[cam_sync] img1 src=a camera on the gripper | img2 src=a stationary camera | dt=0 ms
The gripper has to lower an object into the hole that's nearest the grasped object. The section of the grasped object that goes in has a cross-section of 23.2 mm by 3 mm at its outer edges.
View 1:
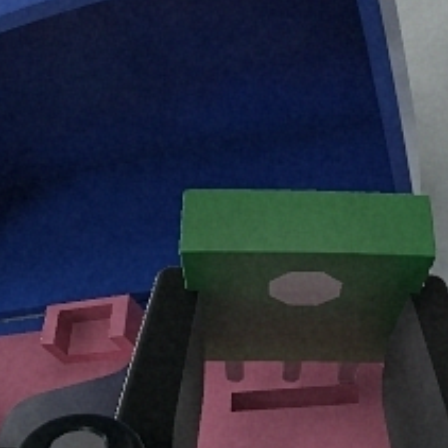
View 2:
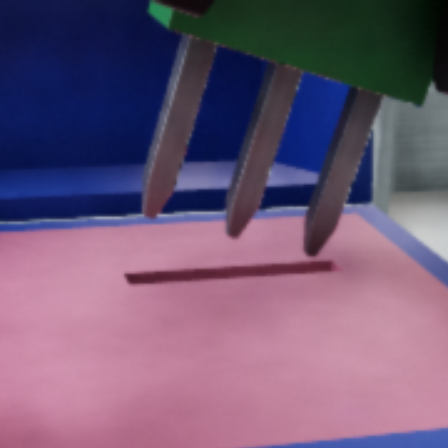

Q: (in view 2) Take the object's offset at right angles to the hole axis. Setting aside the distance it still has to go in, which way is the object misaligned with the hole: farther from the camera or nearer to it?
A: Farther

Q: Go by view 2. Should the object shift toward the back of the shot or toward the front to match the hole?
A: Toward the front

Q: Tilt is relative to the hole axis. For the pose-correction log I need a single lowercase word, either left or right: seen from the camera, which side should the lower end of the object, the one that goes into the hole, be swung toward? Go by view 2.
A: right

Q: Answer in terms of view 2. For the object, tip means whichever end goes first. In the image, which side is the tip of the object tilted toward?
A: Left

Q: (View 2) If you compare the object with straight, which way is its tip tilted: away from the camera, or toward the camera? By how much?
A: Toward the camera, 2.3 degrees

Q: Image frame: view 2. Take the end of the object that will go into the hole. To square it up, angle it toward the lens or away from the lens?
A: Away from the lens

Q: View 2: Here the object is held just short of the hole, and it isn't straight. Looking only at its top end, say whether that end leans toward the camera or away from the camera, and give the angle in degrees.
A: Away from the camera, 2.3°
